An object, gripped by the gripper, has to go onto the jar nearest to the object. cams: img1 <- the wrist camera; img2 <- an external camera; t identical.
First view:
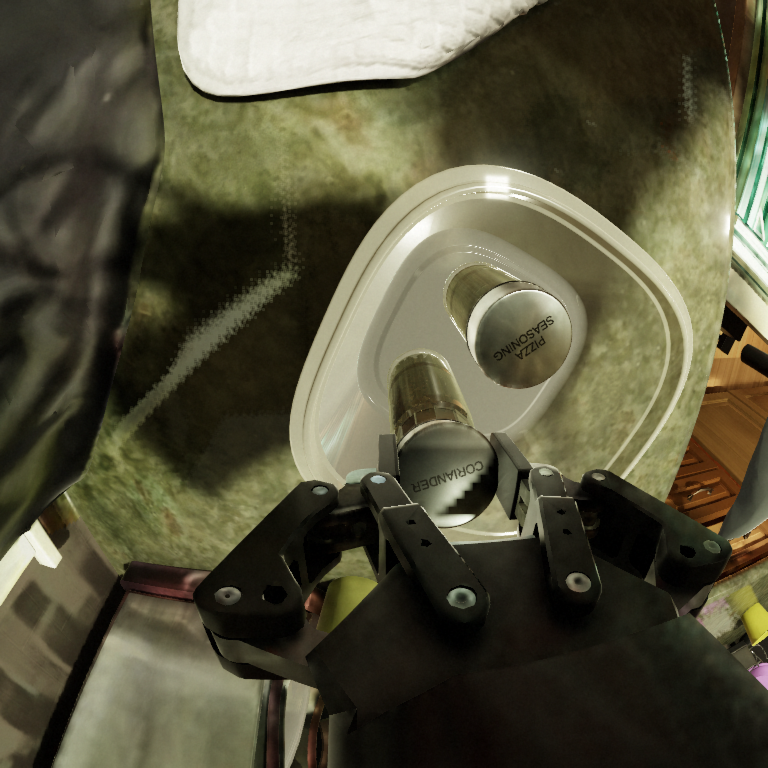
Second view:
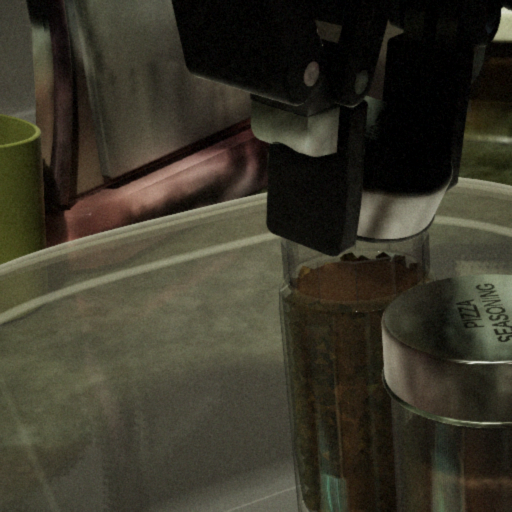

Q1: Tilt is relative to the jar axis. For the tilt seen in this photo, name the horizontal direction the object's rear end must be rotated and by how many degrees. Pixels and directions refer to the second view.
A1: Left, 23°
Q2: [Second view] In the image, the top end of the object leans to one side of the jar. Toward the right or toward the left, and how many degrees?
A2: Toward the right, 23°
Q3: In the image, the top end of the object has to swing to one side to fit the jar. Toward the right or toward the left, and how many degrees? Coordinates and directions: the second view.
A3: Toward the left, 23°
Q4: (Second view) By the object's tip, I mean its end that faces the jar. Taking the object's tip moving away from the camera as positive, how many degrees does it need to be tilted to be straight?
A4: -18°
